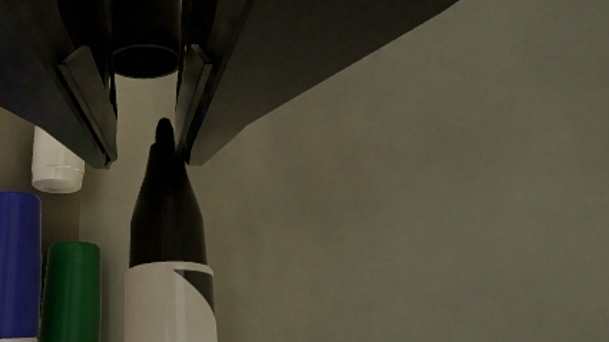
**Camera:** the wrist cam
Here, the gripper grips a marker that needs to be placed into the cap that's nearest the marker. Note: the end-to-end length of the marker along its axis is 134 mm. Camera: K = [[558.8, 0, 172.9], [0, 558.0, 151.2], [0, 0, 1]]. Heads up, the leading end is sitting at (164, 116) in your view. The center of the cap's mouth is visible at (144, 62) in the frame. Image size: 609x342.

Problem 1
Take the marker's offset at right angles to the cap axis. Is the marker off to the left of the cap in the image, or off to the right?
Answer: It's off to the right.
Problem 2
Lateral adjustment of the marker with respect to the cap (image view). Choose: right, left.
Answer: Left
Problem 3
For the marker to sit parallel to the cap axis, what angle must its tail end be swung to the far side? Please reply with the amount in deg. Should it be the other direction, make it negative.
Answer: 7
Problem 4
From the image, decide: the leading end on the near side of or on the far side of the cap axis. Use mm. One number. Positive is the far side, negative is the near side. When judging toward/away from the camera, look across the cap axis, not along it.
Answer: 3
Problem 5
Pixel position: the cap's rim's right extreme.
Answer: (178, 62)
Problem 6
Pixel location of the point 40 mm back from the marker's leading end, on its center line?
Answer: (169, 300)
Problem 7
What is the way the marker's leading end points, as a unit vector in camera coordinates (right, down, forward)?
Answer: [-0.03, -0.91, 0.42]
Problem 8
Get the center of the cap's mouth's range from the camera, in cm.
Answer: 12.7 cm
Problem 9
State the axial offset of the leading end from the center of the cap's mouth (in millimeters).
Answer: 12 mm
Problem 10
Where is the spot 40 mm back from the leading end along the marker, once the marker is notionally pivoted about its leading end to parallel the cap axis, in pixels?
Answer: (167, 303)
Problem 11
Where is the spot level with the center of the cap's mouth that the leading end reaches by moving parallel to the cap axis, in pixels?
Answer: (163, 68)
